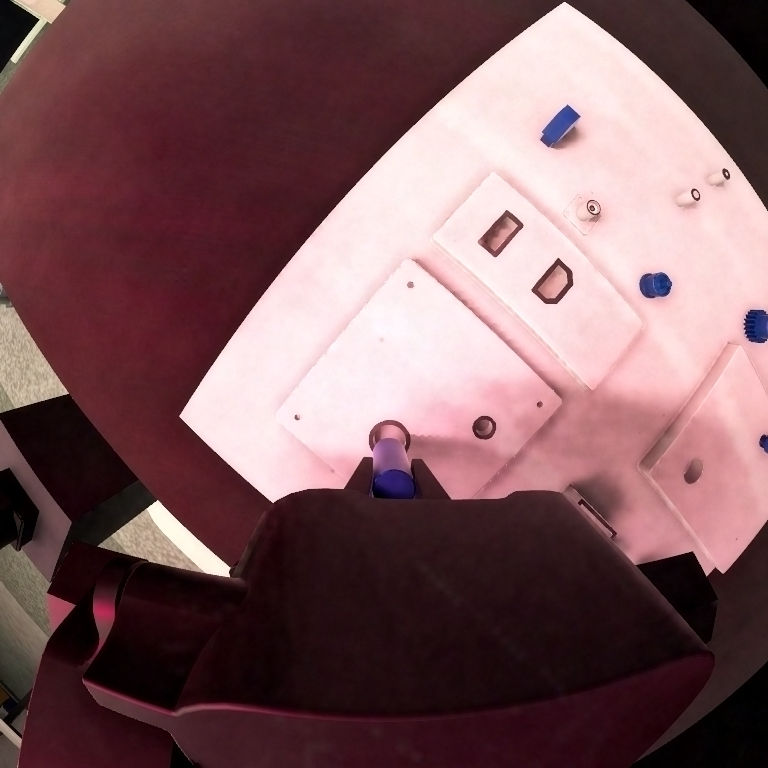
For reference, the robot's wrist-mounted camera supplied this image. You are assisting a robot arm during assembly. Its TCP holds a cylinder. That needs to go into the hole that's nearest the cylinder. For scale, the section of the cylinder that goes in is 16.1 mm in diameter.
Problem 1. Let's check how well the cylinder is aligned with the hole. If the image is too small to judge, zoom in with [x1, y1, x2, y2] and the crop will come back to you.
[330, 400, 460, 530]
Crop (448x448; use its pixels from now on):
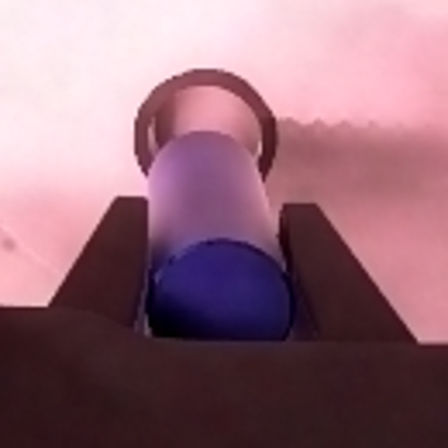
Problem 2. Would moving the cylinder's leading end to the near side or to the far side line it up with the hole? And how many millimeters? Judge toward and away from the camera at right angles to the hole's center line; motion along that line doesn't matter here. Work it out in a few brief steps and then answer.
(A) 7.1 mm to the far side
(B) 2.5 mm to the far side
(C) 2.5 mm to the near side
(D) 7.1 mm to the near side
Leading end at (203, 183), hole at (205, 140)
Gap along the axis ≈ 12.1 mm
Pushed straight in, it lands at (208, 157)
Its miss has a component of 15.7 px to the far side
Scale that way ≈ 6.27 px/mm
Offset = 15.7 / 6.27 = 2.5 mm
=> C
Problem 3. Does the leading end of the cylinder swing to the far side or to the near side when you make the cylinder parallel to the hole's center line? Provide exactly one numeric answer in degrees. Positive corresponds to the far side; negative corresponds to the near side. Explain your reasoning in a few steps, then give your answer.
If it were straight, the cylinder would be seen about 20° from end-on
It's seen about 16° from end-on
Its tail end leans 20 - 16 = 4° to the near side, so its leading end points to the far side
=> -4
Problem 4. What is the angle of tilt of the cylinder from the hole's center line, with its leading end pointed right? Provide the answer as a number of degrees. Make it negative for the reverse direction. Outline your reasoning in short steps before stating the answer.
Leading end at (203, 183)
30 mm back along its center line: (212, 250)
If it were straight, that would be at (188, 266)
The difference has a component of 20.3 px right
At about 8.28 px/mm, that's 20.3 / 8.28 = 2.5 mm
Its tail end leans asin(2.5 / 30) = 5° that way, so its leading end points left
=> -5
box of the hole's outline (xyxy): [149, 85, 261, 193]
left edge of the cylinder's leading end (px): (148, 174)
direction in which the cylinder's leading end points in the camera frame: [-0.02, -0.09, 1.00]
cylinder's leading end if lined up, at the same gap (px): (200, 166)
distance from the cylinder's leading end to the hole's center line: 2.7 mm
